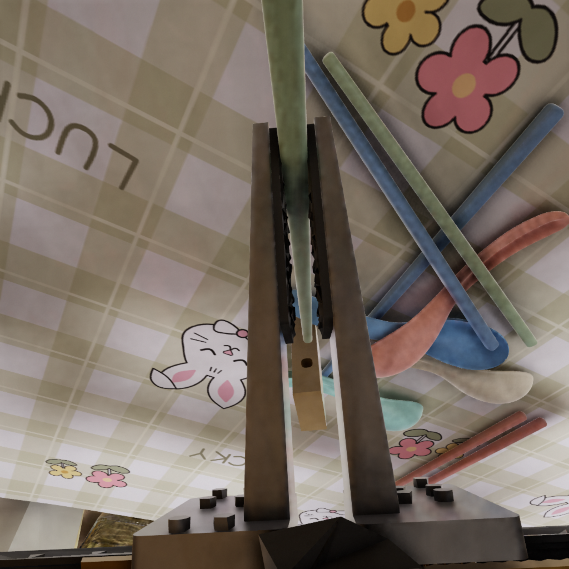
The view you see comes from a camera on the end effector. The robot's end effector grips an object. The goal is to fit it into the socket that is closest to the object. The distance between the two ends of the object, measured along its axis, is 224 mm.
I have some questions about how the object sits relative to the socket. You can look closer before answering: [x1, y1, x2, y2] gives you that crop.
[270, 270, 370, 370]
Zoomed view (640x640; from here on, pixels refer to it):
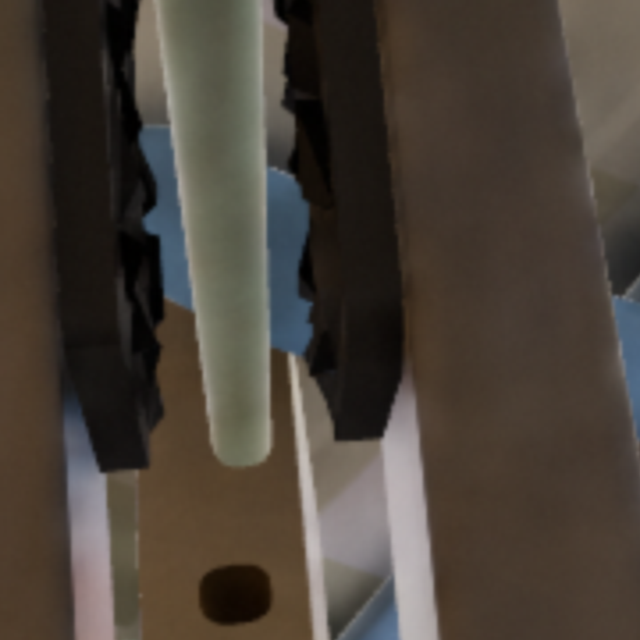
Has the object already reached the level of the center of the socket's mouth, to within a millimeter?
no
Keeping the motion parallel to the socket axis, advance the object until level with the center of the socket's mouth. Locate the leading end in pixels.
x=263, y=573
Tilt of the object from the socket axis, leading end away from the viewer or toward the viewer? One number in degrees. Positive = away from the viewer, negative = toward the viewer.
+21
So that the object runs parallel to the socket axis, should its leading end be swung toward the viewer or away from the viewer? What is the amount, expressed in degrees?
toward, 21°
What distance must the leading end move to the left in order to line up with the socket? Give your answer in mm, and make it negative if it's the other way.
+2.7
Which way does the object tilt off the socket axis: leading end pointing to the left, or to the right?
left
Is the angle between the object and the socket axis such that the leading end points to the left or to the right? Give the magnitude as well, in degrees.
left, 2°
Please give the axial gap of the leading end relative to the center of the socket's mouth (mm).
17.7 mm
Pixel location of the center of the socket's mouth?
x=235, y=594
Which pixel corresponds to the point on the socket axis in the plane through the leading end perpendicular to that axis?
x=211, y=463
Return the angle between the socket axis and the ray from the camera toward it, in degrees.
38°
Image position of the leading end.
x=241, y=442
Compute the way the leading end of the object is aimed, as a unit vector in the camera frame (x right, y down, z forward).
[0.08, 0.46, 0.88]
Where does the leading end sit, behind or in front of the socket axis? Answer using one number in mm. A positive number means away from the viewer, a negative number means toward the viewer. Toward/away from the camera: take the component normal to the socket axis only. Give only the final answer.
+1.7
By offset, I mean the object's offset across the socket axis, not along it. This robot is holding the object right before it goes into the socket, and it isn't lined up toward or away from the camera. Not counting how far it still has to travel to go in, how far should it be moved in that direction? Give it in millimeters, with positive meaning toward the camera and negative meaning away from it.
+1.7 mm
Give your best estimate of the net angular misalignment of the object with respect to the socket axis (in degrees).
21°
